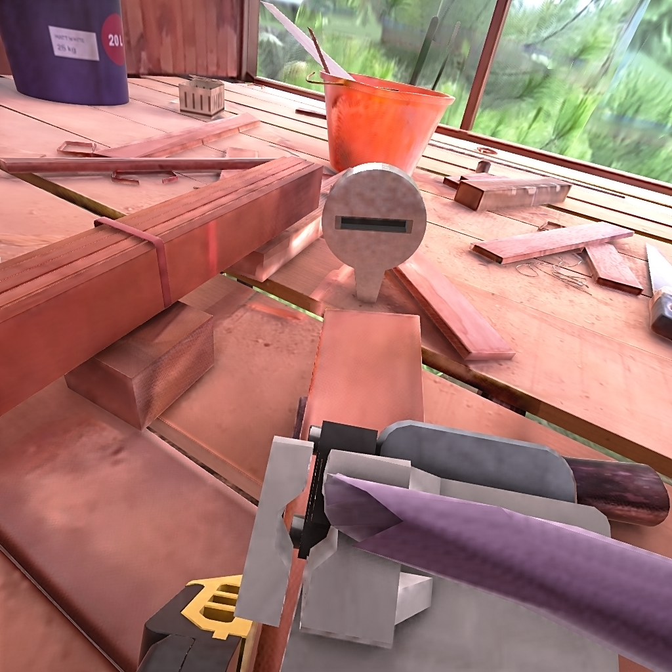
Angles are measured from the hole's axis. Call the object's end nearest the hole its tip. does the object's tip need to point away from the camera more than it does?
yes

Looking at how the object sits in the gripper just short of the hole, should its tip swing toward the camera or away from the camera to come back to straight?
Its tip should swing 5.0° away from the camera.

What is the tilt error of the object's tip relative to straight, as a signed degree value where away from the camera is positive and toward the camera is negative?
-5.0°

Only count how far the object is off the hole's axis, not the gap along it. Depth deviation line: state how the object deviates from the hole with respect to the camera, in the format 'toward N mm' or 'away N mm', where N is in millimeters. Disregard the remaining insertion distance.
away 10.0 mm

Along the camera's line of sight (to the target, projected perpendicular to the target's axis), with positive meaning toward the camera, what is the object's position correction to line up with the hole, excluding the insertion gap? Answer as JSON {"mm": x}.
{"mm": 10.0}
